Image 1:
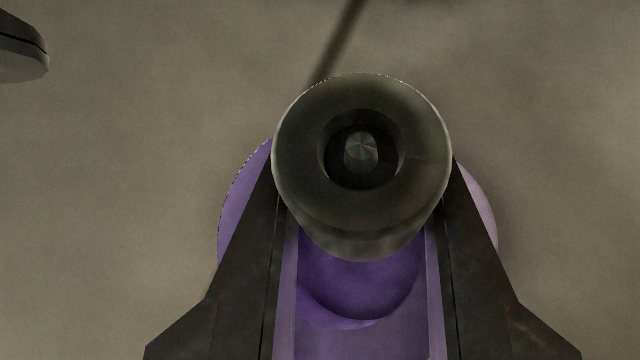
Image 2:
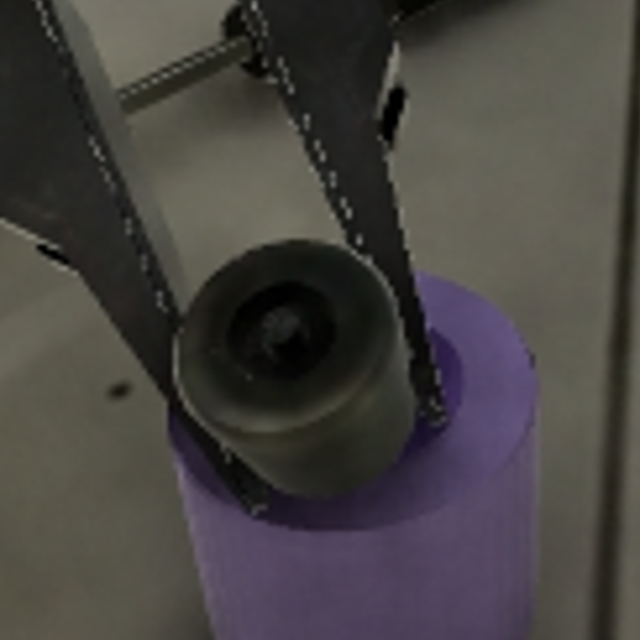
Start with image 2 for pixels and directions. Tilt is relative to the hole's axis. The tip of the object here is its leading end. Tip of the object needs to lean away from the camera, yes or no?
No
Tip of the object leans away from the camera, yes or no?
Yes
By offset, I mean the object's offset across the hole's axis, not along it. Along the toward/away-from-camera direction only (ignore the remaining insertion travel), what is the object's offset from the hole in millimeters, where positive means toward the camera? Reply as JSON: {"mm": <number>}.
{"mm": 7}
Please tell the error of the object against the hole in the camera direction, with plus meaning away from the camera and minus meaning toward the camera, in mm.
-7 mm
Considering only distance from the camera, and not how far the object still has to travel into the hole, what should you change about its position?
Move it farther from the camera
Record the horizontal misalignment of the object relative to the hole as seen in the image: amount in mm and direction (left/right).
3 mm left
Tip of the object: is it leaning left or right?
Right.
